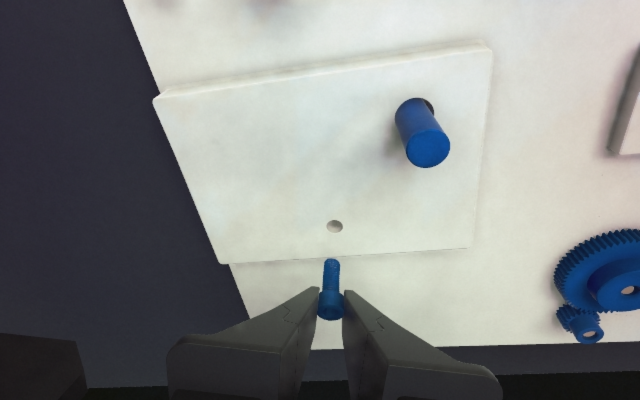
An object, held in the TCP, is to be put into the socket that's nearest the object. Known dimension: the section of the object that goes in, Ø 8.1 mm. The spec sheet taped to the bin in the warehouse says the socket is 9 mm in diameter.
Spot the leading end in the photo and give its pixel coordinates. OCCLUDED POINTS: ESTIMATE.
x=332, y=263

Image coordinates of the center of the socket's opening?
x=334, y=226

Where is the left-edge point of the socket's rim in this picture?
x=326, y=226

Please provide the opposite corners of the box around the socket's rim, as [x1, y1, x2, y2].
[326, 220, 342, 233]

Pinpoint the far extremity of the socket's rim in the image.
x=334, y=233

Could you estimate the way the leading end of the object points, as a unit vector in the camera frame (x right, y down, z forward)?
[0.06, -0.63, 0.78]

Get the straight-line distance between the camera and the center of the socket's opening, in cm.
19.2 cm

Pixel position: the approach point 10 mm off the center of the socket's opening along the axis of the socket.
x=333, y=238

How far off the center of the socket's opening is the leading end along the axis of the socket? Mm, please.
27.6 mm

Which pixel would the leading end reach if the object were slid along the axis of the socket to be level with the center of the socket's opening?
x=334, y=229

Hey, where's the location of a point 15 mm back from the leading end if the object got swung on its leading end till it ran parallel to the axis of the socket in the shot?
x=330, y=286

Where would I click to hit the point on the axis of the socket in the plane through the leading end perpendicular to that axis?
x=332, y=260

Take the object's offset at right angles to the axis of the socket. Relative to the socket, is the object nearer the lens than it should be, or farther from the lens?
Farther

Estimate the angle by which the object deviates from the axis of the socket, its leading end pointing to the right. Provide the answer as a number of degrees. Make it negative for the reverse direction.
-1

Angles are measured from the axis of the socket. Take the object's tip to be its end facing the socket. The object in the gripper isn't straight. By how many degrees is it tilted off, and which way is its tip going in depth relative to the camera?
6°, tip toward the camera
